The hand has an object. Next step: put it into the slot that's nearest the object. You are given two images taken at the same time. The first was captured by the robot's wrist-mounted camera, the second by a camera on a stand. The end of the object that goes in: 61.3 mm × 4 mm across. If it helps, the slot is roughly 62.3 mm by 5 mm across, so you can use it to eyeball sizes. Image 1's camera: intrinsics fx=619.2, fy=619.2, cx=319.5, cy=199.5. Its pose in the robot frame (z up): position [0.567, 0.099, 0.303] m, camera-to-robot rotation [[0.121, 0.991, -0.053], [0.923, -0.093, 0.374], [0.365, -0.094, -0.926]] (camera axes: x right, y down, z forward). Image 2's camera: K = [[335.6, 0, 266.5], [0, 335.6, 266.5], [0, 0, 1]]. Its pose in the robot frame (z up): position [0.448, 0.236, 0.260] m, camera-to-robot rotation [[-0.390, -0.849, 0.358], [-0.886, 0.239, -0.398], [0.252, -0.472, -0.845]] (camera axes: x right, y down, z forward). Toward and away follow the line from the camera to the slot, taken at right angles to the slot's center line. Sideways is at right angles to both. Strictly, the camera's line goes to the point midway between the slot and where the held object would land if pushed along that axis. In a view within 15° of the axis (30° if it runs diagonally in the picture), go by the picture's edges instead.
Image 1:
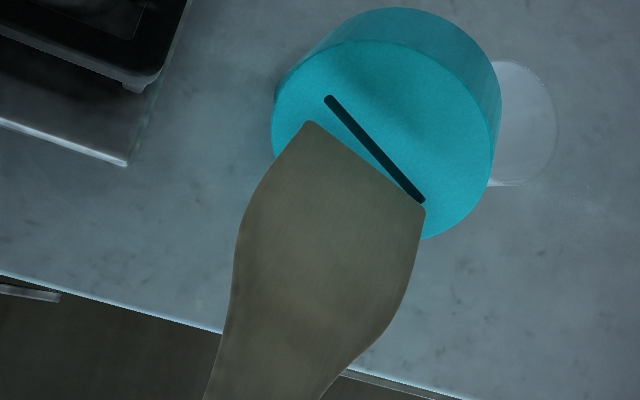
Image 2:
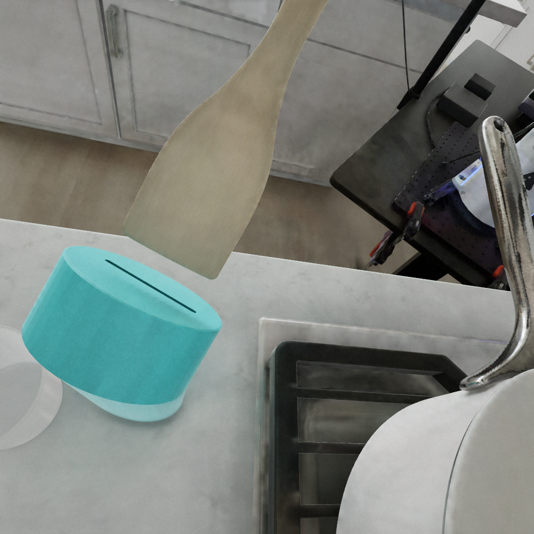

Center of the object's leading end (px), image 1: (368, 164)
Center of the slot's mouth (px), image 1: (375, 150)
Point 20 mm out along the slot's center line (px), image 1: (363, 174)
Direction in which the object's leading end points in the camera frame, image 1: [0.30, -0.54, 0.79]
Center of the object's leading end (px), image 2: (167, 258)
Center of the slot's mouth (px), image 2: (150, 286)
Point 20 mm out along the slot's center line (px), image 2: (167, 256)
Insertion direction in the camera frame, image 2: [-0.50, 0.87, 0.04]
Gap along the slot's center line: 20 mm
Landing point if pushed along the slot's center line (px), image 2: (150, 288)
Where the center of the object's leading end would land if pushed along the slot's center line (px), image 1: (380, 142)
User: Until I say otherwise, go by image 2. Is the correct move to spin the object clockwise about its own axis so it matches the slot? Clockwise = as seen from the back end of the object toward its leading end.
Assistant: Yes
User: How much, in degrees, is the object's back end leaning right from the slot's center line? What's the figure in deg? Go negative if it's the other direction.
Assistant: -1
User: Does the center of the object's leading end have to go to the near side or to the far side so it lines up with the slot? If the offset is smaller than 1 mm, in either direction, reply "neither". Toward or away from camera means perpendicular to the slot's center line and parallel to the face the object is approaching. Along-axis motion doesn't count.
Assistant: Far side
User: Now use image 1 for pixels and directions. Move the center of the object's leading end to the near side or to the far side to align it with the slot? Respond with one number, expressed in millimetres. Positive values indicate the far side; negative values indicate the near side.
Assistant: 5
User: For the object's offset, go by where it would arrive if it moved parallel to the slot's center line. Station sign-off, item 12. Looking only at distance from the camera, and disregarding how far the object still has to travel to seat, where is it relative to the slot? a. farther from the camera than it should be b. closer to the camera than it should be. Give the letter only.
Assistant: b
